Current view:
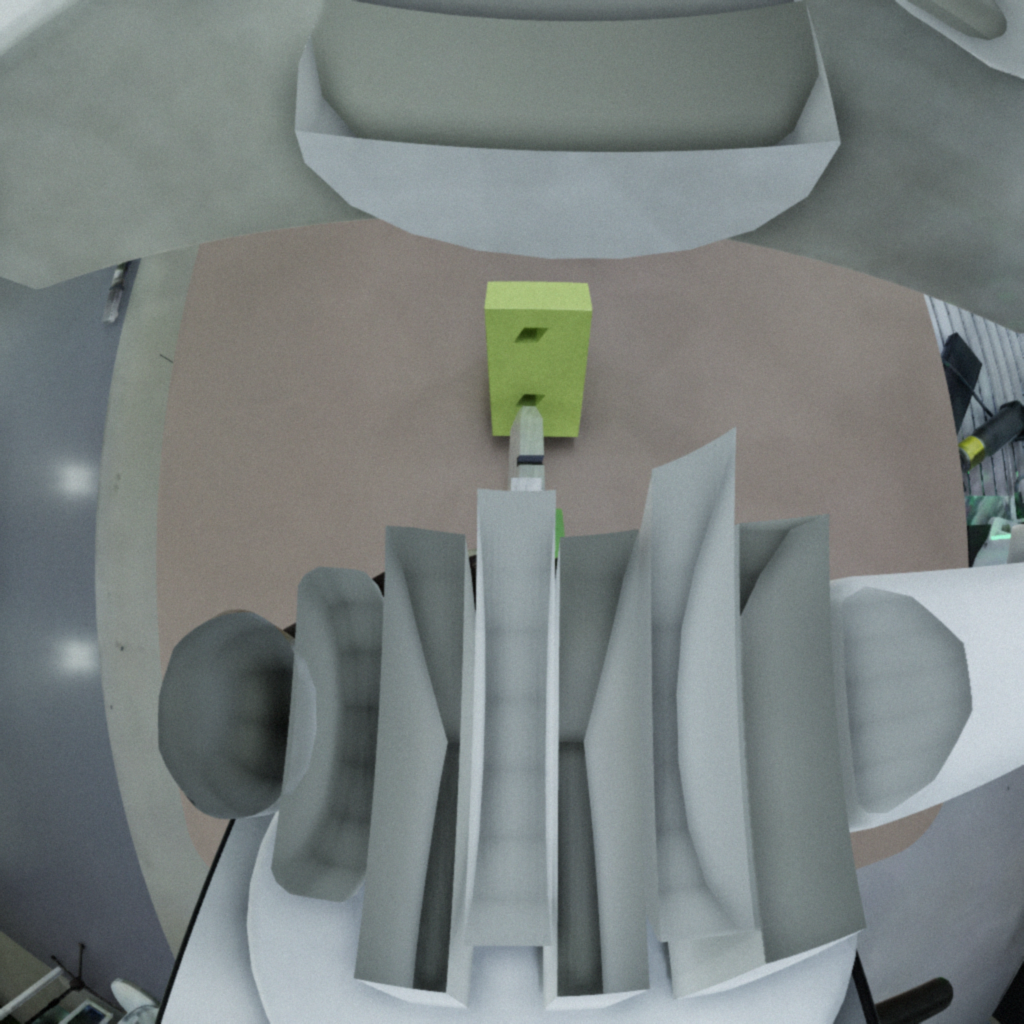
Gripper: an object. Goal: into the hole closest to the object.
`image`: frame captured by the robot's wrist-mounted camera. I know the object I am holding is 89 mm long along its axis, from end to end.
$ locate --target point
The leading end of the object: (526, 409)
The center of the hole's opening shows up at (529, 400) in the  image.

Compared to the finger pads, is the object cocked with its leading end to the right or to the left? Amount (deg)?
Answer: 0°

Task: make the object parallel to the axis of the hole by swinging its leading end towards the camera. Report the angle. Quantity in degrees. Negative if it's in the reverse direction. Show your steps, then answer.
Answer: Leading end at (526, 409)
50 mm back along its center line: (525, 481)
If it were straight, that would be at (525, 491)
The difference has a component of 8.9 px nearer to the camera
At about 1.46 px/mm, that's 8.9 / 1.46 = 6.1 mm
Its rear end leans asin(6.1 / 50) = 7° that way, so its leading end points further from the camera
Final answer: 7

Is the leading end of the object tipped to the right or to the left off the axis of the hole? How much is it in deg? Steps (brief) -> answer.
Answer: Leading end at (526, 409)
50 mm back along its center line: (525, 481)
If it were straight, that would be at (525, 491)
The difference has a component of 0.6 px to the right
At about 2.4 px/mm, that's 0.6 / 2.4 = 0.2 mm
Its rear end leans asin(0.2 / 50) = 0° that way
Final answer: 0°

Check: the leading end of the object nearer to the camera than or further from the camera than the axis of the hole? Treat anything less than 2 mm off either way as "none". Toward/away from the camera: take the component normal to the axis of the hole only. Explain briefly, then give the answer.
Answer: Leading end at (526, 409), hole at (529, 400)
Gap along the axis ≈ 11.4 mm
Pushed straight in, it lands at (526, 393)
Its miss has a component of 7.1 px nearer to the camera
Scale that way ≈ 1.45 px/mm
Offset = 7.1 / 1.45 = 4.9 mm
Final answer: Nearer
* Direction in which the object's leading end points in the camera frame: [0.03, -0.75, 0.66]
